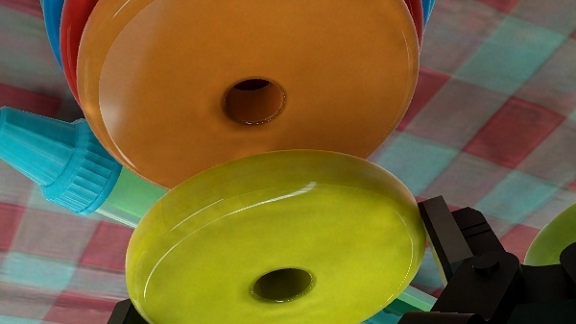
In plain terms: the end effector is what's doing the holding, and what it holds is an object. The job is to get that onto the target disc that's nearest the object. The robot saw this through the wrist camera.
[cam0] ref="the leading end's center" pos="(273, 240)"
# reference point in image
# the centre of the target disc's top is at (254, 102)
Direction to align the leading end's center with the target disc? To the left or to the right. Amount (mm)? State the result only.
0.1 mm left
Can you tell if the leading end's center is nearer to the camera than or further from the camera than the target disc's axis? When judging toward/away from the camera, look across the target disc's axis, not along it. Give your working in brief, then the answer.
Leading end at (273, 240), target disc at (254, 102)
Gap along the axis ≈ 24.3 mm
Pushed straight on, it lands at (264, 171)
Its miss has a component of 70.0 px further from the camera
Scale that way ≈ 2.56 px/mm
Offset = 70.0 / 2.56 = 27.3 mm
Answer: Further
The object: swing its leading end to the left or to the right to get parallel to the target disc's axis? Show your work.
Leading end at (273, 240)
10 mm back along its center line: (280, 272)
If it were straight, that would be at (278, 272)
The difference has a component of 1.8 px to the right
At about 3.95 px/mm, that's 1.8 / 3.95 = 0.5 mm
Its back end leans asin(0.5 / 10) = 3° that way, so its leading end points to the left
Answer: Right
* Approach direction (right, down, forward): [-0.12, -0.75, 0.65]
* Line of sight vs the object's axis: 56°
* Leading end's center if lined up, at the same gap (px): (264, 173)
